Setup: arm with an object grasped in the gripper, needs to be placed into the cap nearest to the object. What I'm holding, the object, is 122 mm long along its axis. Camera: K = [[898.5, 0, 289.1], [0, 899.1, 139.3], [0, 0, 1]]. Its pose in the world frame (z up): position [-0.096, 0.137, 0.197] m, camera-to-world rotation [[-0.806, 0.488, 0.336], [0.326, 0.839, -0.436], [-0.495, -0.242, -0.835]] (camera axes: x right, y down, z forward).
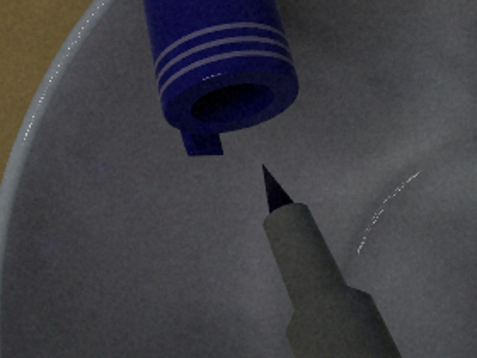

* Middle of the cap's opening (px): [232, 103]
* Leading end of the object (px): [261, 162]
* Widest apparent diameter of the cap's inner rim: 85 px
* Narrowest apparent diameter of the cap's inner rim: 36 px
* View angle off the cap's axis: 65°
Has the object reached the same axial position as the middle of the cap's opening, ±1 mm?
No
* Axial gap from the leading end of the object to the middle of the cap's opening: 11 mm
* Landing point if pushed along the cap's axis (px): [241, 79]
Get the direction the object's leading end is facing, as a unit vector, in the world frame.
[0.10, -0.99, -0.08]
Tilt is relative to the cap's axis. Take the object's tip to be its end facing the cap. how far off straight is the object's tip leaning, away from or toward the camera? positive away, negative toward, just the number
+11°
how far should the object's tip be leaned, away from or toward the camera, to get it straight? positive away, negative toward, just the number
-11°
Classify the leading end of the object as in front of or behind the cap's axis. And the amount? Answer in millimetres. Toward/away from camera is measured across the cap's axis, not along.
In front, 6 mm
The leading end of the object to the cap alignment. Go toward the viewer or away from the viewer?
Away
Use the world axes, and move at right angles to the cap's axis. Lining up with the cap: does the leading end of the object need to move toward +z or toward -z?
-z
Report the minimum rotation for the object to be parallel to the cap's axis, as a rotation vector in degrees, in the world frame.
[-6, 0, -13]
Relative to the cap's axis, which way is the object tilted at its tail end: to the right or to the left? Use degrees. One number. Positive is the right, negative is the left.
+9
